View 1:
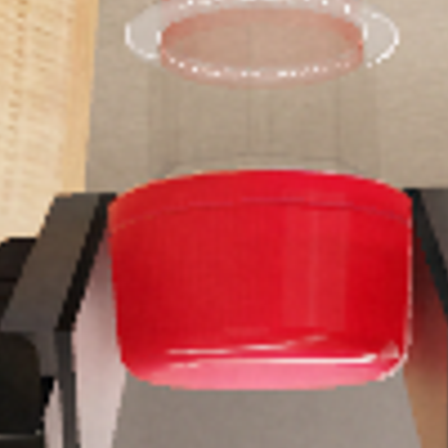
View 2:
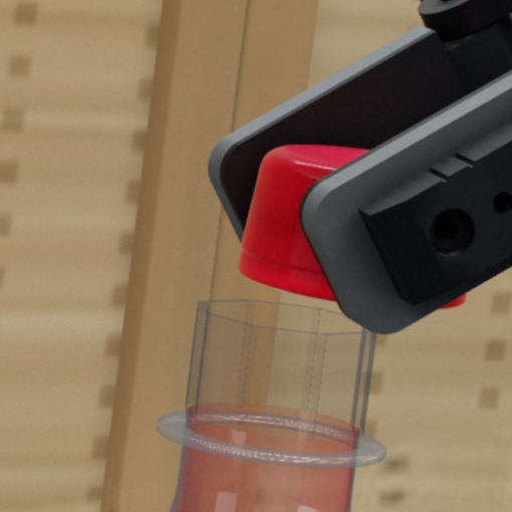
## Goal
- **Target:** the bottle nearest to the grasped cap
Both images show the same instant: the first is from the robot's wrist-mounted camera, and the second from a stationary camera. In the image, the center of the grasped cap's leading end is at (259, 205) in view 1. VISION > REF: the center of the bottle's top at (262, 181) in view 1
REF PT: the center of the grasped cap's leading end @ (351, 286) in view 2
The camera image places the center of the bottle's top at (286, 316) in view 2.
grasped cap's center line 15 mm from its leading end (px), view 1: (262, 349)
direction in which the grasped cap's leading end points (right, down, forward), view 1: [-0.01, -0.94, 0.35]
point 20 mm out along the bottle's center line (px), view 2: (304, 173)
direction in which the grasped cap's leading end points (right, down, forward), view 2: [-0.13, 0.98, 0.16]
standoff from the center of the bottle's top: 5 mm
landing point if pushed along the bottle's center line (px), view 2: (347, 320)
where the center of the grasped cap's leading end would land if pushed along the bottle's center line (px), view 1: (259, 161)

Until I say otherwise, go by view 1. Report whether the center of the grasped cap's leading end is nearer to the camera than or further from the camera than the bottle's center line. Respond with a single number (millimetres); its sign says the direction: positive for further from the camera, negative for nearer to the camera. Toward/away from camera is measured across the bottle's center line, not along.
-9

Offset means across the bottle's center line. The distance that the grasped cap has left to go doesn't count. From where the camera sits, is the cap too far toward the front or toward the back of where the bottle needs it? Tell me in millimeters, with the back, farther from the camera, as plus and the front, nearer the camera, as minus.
-9 mm

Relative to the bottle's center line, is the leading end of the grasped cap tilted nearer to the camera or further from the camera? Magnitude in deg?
further, 1°

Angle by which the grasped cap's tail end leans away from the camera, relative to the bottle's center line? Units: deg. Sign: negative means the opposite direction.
-1

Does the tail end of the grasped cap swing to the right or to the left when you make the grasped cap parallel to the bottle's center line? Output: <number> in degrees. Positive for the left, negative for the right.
1

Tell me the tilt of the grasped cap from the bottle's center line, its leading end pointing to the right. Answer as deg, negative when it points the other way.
-1

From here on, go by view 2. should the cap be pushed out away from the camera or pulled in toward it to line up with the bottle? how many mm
pulled in toward the camera, 4 mm

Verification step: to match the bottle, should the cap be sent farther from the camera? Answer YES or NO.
NO

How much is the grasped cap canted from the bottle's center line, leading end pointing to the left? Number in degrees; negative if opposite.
1
